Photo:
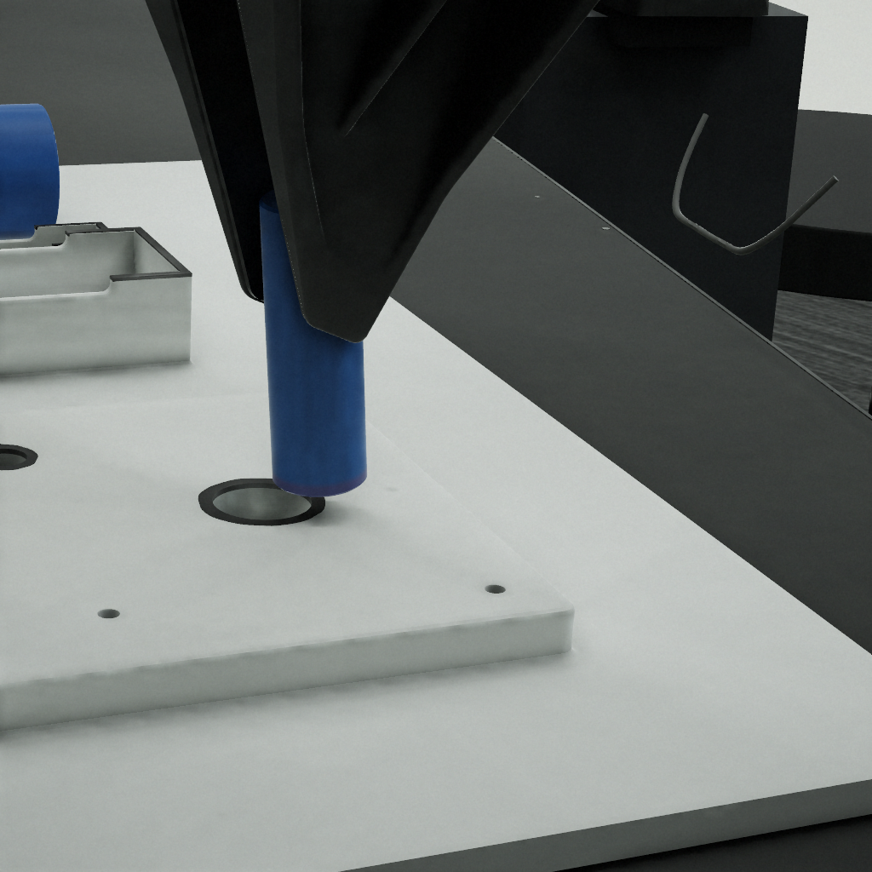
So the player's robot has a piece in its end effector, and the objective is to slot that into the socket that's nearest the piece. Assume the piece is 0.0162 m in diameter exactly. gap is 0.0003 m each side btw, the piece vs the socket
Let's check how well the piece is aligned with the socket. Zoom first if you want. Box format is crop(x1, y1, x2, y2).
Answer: crop(150, 250, 490, 590)
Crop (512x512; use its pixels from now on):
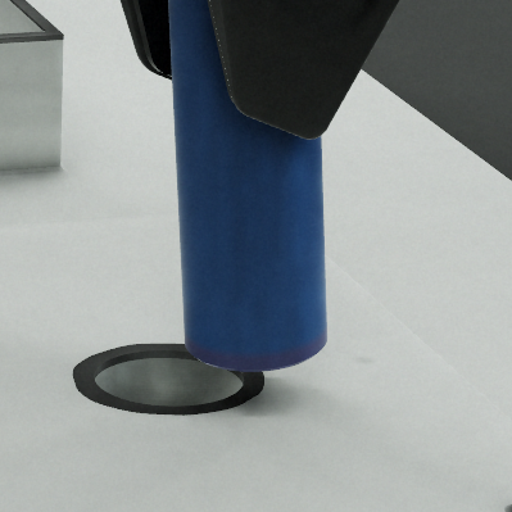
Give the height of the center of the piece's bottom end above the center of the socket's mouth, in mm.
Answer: 5.8 mm
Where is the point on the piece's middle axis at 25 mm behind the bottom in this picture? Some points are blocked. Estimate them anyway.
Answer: (248, 137)
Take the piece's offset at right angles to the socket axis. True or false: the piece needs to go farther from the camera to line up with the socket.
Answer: True
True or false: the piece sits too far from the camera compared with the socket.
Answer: False
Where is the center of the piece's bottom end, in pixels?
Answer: (256, 343)
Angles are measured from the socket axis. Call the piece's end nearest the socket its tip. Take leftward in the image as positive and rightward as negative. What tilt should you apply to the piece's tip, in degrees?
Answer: 4°
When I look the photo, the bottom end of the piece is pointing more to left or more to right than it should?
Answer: right
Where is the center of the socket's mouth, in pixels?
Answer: (169, 378)
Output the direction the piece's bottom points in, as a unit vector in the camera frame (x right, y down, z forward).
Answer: [0.02, 0.92, 0.40]
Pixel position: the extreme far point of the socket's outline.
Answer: (170, 350)
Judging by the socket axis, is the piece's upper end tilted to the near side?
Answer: yes
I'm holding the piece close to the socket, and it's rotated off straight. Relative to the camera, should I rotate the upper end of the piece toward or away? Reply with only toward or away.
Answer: away
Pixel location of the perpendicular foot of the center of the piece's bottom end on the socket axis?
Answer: (170, 330)
